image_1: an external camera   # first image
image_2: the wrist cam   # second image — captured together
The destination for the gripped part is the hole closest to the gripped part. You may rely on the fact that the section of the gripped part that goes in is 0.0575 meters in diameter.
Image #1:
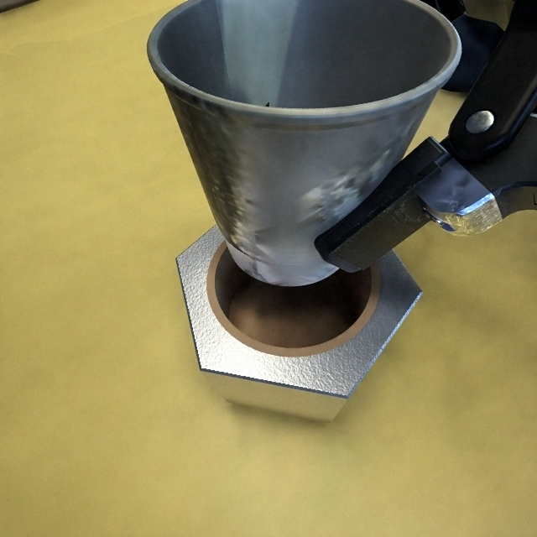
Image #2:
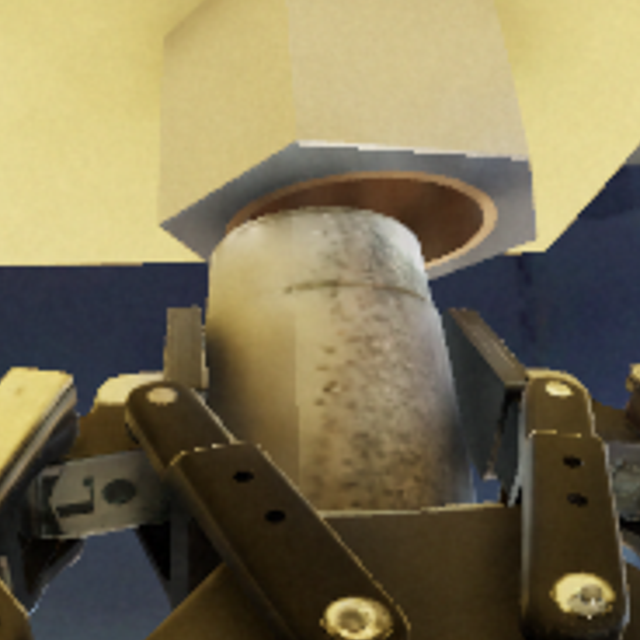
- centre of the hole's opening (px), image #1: (291, 273)
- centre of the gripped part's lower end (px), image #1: (288, 236)
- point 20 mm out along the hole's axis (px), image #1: (292, 242)
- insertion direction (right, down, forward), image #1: [0.06, 0.54, 0.84]
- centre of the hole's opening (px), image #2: (361, 234)
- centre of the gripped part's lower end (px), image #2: (314, 252)
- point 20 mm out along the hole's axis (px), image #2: (367, 314)
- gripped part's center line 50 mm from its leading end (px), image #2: (326, 469)
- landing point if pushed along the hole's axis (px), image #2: (313, 227)
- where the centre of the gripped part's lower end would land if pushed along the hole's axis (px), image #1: (289, 246)
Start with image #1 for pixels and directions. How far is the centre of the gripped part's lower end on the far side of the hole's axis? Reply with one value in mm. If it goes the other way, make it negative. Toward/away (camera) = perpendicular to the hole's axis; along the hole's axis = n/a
13.3
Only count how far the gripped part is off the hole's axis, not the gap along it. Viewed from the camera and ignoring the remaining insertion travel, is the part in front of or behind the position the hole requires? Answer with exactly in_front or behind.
behind
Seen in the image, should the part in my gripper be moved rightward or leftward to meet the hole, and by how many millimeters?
Rightward, 1.2 mm
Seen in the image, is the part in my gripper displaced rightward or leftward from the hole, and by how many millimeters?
Leftward, 1.2 mm
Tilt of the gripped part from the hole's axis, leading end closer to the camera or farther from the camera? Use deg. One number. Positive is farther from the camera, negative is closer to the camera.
-1
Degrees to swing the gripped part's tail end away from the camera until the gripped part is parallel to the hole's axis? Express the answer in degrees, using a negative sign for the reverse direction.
-1
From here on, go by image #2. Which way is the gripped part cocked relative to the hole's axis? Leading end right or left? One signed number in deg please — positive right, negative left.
-1
